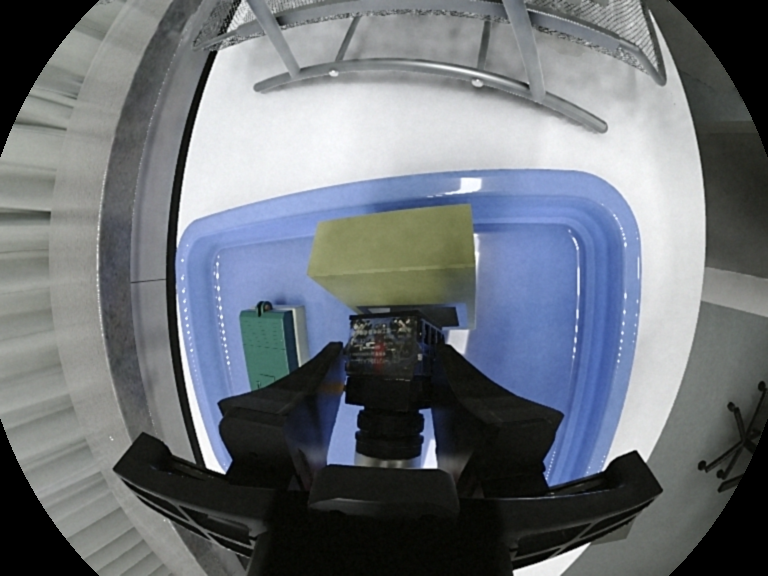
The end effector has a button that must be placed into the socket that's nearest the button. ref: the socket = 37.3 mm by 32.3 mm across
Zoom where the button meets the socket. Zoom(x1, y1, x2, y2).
zoom(270, 240, 510, 480)
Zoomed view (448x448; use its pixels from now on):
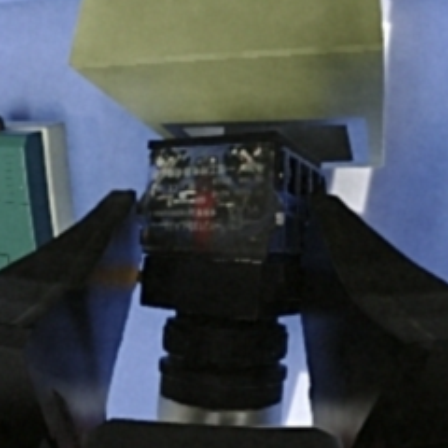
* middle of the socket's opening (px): (275, 146)
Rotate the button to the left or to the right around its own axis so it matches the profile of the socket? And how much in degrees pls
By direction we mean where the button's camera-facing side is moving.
12 degrees right
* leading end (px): (238, 151)
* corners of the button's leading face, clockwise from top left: (147, 139), (276, 129), (321, 160), (210, 167)
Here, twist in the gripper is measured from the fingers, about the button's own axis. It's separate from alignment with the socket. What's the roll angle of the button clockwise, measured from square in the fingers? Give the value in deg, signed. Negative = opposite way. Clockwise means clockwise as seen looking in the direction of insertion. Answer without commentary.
-28
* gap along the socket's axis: 1.7 mm
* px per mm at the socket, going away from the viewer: 1.1
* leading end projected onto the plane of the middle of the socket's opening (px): (238, 144)
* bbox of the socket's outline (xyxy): [181, 124, 353, 162]
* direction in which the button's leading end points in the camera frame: [0.07, -0.94, 0.35]
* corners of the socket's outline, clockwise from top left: (181, 127), (346, 124), (353, 161), (221, 162)
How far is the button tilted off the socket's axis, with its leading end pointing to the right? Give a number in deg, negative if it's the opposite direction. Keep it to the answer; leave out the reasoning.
0
